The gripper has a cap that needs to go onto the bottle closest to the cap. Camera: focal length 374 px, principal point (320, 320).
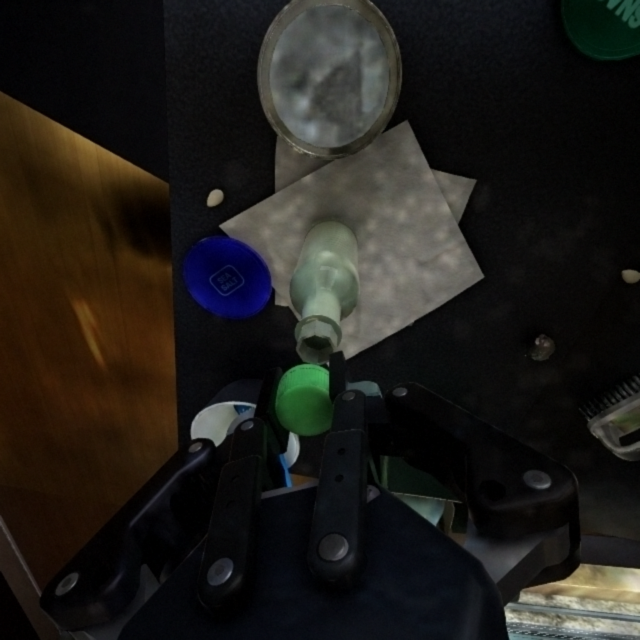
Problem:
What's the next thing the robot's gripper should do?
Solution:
Swing the cap's tail end 4 degrees to the left and 11 degrees away from the viewer, pivoting on its leading end. Move the cap 2.6 mm away from the viewer. Then push it straight on.

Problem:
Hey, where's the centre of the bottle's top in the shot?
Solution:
(316, 349)

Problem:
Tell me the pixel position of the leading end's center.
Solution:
(308, 390)

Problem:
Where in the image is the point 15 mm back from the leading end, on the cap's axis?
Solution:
(307, 410)

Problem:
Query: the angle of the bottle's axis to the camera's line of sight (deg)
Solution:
37 degrees

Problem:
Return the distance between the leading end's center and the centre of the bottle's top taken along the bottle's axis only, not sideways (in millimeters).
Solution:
33.8 mm

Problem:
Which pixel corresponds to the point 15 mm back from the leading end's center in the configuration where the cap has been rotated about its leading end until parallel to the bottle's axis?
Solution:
(303, 415)

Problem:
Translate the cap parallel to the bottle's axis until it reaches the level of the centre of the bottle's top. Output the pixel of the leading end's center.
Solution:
(315, 345)
